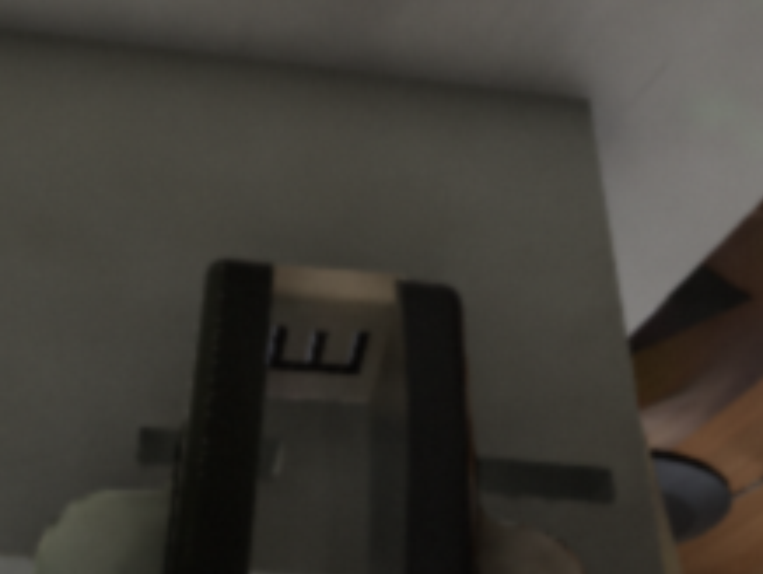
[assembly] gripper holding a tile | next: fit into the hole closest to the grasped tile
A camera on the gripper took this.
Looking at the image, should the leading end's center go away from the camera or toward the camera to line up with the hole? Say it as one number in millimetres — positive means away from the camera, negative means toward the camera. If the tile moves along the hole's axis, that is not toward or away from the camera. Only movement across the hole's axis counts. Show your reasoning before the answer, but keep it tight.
Leading end at [304, 385], hole at [209, 451]
Gap along the axis ≈ 24.2 mm
Pushed straight in, it lands at [280, 470]
Its miss has a component of 2.8 px toward the camera
Scale that way ≈ 6.99 px/mm
Offset = 2.8 / 6.99 = 0.4 mm
Answer: +0.4
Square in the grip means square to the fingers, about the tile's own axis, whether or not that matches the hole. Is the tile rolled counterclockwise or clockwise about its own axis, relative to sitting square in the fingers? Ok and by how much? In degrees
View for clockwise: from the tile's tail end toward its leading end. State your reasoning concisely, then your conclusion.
Across its leading end, its midline runs from [226, 380] to [382, 390]
Square in the fingers, that would run from [226, 378] to [382, 392]
So it's rolled about 2° counterclockwise
Answer: counterclockwise, 2°
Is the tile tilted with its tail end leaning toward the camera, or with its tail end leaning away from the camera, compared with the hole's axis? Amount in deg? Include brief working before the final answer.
If it were straight, the tile would be seen about 29° from end-on
It's seen about 36° from end-on
Its tail end leans 36 - 29 = 7° away from the camera, so its leading end points toward the camera
Answer: away, 7°
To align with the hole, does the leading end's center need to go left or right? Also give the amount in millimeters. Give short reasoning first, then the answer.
Leading end at [304, 385], hole at [209, 451]
Gap along the axis ≈ 24.2 mm
Pushed straight in, it lands at [280, 470]
Its miss has a component of 73.3 px right
Scale that way ≈ 7.31 px/mm
Offset = 73.3 / 7.31 = 10.0 mm
Answer: left, 10.0 mm
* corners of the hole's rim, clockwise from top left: [139, 426], [282, 439], [280, 476], [134, 463]
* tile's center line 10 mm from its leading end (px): [316, 334]
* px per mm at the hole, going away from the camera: 7.0
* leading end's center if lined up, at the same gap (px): [226, 363]
